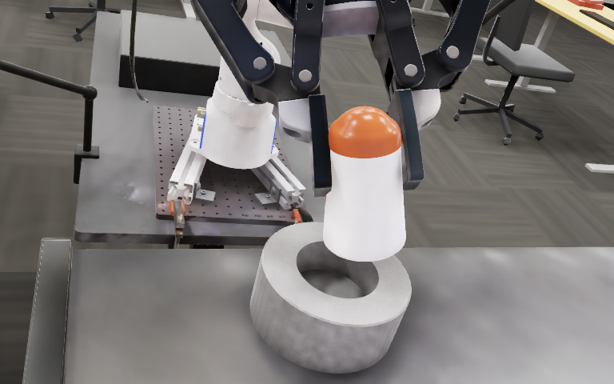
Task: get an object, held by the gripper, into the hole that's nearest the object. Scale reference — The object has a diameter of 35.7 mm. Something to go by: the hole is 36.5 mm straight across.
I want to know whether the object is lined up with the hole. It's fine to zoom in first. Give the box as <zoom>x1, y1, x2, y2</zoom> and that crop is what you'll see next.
<zoom>130, 10, 460, 340</zoom>
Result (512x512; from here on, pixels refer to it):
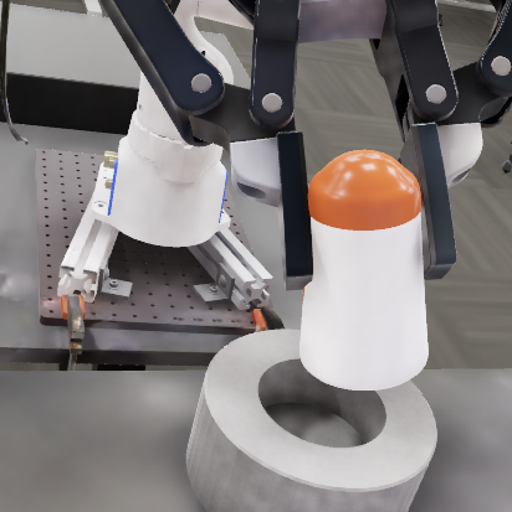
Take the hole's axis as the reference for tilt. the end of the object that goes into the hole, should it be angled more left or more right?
left
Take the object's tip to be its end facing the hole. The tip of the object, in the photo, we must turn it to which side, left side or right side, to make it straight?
left
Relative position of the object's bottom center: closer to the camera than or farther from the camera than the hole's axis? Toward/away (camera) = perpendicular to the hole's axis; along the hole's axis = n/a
farther
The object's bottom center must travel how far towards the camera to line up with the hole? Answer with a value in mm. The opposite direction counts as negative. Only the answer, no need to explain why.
12.1
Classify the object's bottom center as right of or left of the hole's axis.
right
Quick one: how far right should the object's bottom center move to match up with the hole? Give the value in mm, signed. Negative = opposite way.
-6.7
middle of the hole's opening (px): [322, 400]
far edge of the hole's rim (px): [335, 364]
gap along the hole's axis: 10.1 mm
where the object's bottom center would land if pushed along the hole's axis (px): [353, 384]
